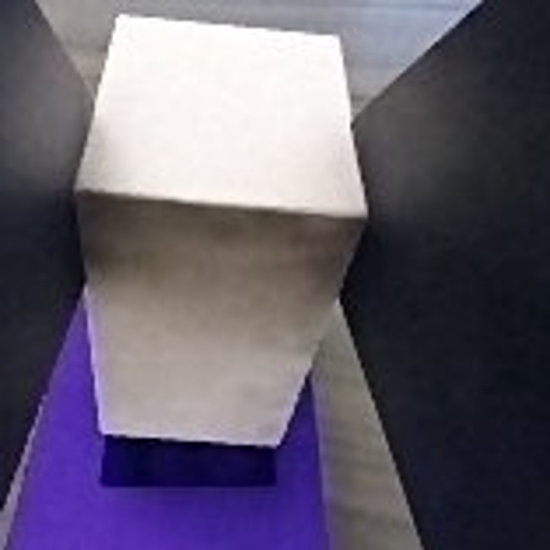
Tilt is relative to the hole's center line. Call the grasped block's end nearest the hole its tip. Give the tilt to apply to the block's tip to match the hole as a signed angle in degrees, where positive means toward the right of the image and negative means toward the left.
+7.9°
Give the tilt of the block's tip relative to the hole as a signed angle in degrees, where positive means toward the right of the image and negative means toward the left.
-7.9°
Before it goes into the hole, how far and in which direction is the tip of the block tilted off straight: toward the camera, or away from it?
9.0° away from the camera
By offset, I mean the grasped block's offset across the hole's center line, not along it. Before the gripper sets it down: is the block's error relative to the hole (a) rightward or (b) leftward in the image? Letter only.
a
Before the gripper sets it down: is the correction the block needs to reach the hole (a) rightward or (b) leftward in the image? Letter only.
b
